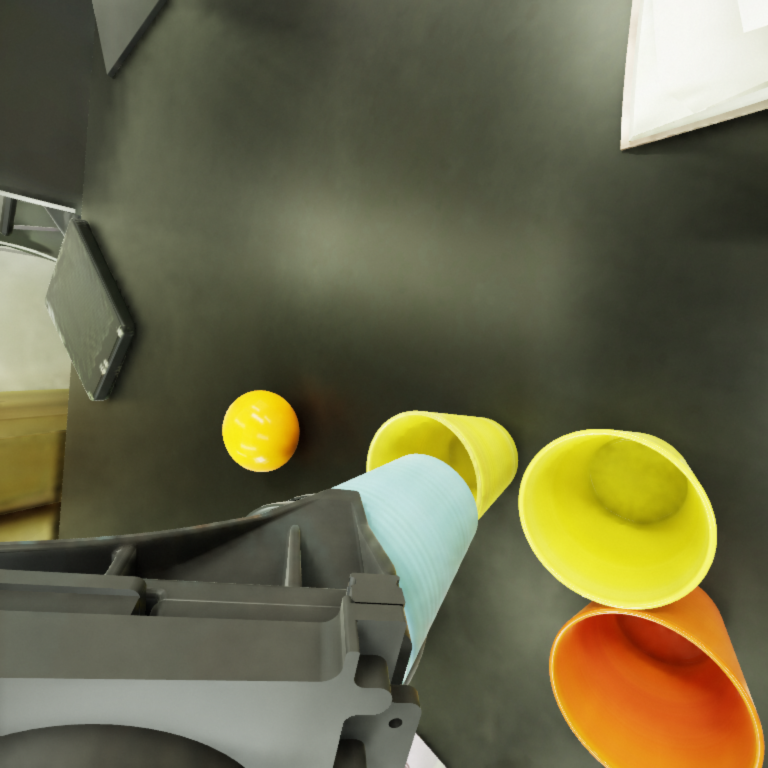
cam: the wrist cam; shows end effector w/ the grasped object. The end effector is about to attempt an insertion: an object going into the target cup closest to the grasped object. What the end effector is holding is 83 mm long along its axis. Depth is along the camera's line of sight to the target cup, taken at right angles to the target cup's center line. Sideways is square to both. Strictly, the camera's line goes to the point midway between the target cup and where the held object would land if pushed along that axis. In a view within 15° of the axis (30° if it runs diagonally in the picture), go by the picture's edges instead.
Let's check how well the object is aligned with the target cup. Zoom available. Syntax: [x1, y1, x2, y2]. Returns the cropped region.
[310, 340, 600, 630]
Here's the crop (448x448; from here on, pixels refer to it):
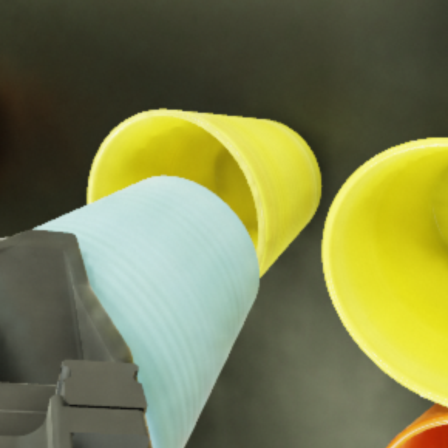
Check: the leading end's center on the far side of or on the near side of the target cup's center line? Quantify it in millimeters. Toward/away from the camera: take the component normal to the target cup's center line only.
11.9 mm to the near side
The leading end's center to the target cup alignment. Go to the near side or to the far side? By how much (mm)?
11.9 mm to the far side
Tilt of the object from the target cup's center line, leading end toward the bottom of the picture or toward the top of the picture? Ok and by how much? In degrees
13° up
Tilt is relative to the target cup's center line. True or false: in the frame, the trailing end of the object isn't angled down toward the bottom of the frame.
False
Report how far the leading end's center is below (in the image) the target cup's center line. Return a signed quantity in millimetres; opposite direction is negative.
+13.4
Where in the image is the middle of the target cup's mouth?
(167, 214)
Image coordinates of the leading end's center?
(186, 249)
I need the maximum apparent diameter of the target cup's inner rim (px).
204
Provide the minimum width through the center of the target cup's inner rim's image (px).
159
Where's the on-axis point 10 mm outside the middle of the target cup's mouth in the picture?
(152, 220)
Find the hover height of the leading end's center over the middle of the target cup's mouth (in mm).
13.9
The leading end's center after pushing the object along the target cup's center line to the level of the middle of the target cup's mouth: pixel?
(206, 239)
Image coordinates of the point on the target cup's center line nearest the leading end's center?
(145, 222)
